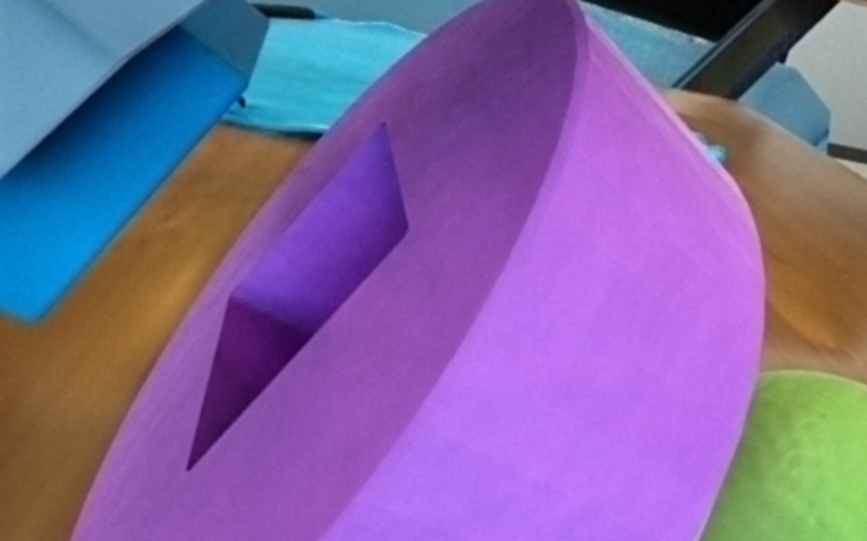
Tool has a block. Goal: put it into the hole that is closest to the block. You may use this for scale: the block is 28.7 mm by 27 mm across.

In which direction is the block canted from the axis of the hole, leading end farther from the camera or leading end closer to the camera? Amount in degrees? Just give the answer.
Farther, 1 degree
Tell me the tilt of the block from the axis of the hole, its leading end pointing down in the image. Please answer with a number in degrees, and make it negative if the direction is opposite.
1
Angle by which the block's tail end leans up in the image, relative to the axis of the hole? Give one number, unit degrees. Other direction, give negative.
1
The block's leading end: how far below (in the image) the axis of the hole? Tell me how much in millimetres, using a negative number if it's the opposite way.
-3.6
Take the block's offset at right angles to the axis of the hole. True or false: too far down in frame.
False
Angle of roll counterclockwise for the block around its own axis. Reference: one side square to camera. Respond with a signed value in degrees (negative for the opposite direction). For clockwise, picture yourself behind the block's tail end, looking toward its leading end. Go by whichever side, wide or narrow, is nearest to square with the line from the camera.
-21
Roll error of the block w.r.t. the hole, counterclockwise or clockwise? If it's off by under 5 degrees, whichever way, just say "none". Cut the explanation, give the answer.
none
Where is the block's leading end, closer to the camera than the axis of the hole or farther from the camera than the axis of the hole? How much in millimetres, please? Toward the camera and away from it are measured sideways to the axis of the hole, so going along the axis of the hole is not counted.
Farther, 0.8 mm
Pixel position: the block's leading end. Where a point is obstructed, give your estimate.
[173, 150]
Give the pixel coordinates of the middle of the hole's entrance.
[300, 269]
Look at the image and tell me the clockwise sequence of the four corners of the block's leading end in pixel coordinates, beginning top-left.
[274, 21], [253, 83], [34, 329], [121, 194]
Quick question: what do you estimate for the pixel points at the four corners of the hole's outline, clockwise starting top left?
[384, 119], [409, 231], [184, 476], [229, 293]
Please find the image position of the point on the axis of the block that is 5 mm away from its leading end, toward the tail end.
[119, 116]
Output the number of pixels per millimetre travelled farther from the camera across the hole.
2.5
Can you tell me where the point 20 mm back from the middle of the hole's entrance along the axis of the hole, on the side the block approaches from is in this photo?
[102, 153]
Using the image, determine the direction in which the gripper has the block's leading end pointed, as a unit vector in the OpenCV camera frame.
[0.62, 0.54, 0.57]
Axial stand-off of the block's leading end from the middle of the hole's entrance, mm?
15.8 mm
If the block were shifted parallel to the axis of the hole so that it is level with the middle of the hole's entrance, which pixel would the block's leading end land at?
[318, 240]
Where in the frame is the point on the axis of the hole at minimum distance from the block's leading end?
[149, 181]
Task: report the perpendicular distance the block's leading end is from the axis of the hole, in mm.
3.7 mm
